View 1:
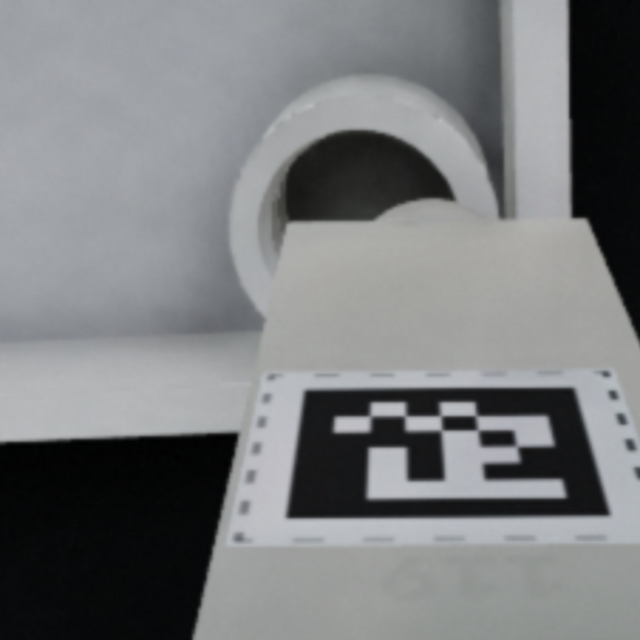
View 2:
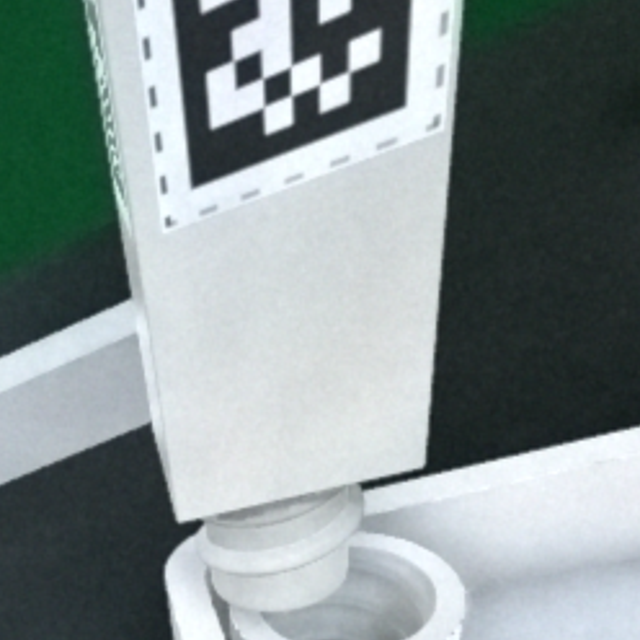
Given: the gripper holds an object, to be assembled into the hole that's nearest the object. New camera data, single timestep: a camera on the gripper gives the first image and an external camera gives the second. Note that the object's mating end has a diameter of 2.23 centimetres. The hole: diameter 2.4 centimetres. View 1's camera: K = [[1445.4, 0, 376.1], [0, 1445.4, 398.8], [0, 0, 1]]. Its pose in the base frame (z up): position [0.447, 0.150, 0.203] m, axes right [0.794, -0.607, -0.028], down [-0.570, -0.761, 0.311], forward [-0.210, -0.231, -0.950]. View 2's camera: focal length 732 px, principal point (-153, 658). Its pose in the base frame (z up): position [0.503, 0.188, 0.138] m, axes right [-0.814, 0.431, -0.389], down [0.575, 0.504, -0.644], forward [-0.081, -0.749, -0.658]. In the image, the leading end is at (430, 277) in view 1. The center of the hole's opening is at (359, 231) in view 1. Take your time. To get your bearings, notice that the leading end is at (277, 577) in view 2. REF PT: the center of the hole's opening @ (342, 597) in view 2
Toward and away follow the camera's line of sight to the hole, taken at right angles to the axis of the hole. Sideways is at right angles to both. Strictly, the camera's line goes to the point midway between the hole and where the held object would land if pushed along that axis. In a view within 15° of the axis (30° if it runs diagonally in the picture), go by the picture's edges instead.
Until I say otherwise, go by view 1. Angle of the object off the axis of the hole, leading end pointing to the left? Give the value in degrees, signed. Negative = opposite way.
1

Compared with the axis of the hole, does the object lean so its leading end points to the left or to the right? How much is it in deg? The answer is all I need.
1 degree left

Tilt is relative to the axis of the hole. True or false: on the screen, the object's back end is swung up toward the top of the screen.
False

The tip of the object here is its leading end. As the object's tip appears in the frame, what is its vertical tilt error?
Tip tilted up

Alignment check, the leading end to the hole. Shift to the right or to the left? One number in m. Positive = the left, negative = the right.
0.009

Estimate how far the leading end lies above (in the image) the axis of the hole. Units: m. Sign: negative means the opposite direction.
-0.005

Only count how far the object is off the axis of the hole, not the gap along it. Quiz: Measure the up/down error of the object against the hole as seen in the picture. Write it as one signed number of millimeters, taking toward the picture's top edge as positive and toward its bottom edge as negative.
-5 mm

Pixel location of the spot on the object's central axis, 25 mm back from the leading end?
(436, 356)

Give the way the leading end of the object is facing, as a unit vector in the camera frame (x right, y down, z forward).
[0.01, -0.40, 0.91]

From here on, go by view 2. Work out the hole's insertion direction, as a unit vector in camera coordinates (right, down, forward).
[0.39, 0.64, 0.66]

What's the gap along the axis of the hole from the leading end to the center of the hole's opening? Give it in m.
0.002 m

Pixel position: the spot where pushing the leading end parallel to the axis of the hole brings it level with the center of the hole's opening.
(277, 585)

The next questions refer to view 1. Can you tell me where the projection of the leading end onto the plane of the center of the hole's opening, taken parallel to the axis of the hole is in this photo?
(430, 273)
